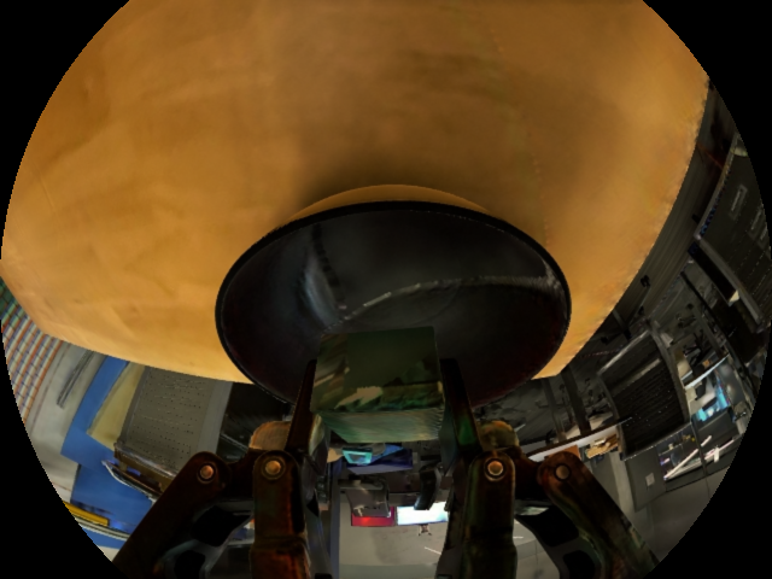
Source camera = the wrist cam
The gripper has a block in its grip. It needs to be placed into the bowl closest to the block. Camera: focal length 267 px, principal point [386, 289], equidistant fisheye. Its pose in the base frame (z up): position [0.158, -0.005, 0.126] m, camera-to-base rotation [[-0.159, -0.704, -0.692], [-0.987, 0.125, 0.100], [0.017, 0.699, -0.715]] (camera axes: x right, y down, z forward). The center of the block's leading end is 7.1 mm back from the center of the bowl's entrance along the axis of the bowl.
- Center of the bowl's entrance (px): [396, 372]
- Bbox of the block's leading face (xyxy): [321, 323, 433, 384]
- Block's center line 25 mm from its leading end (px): [384, 421]
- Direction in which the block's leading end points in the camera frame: [-0.01, -0.70, 0.72]
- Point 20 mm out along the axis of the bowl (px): [398, 411]
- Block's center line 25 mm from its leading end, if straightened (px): [385, 421]
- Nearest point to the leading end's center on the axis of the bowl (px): [397, 385]
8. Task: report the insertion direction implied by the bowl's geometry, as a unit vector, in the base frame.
[0.00, 0.00, -1.00]
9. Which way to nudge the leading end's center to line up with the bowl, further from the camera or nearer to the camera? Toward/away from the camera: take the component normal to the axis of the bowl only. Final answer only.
Further
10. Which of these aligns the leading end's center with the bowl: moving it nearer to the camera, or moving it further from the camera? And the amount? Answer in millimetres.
Further, 24.3 mm
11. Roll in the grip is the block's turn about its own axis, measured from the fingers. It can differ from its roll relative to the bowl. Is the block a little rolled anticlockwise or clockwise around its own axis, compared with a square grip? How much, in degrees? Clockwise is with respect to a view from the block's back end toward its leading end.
Anticlockwise, 8°
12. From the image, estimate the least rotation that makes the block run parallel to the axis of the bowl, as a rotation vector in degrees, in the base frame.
[1, 0, 0]
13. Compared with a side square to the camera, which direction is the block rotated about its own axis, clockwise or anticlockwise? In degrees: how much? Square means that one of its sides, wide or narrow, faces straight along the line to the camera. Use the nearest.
Anticlockwise, 8°
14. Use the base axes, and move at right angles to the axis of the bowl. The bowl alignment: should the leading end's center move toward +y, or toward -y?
-y
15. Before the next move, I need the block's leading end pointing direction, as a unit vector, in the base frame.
[0.00, -0.01, -1.00]
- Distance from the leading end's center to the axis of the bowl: 24.8 mm
